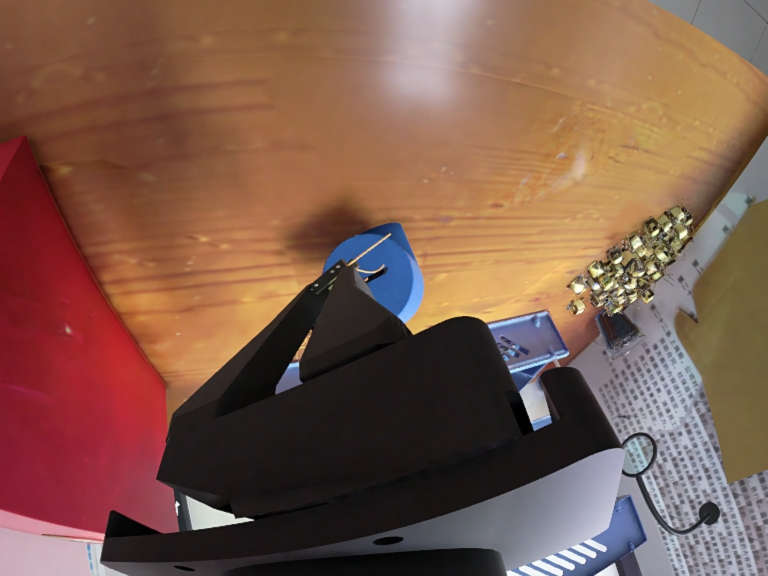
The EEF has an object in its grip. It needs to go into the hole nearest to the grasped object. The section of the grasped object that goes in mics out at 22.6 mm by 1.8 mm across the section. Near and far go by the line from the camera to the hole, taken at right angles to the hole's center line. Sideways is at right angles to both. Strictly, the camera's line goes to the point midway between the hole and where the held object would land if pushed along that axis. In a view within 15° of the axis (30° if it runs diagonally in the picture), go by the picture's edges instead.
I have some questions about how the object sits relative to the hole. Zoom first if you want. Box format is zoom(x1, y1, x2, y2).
zoom(340, 240, 460, 360)
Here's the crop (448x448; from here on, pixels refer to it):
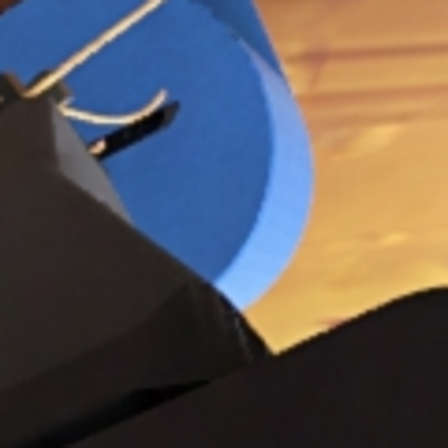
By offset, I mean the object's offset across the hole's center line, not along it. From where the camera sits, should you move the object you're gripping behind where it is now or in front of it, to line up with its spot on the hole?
Behind
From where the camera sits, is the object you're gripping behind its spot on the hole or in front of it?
In front
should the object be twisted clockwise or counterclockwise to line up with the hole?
clockwise
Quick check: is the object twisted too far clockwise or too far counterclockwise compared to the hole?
counterclockwise
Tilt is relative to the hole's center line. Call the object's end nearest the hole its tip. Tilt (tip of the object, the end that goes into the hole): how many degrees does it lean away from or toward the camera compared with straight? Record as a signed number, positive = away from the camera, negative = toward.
9°
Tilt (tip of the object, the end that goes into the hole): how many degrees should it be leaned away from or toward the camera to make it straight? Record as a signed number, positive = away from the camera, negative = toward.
-9°
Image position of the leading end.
(95, 148)
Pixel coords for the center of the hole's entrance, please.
(94, 152)
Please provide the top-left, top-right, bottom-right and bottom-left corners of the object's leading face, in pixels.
(28, 198), (160, 92), (165, 98), (32, 204)
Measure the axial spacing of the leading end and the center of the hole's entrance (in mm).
22.6
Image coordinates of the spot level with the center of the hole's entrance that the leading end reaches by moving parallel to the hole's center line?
(146, 170)
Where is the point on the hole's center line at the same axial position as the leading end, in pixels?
(39, 129)
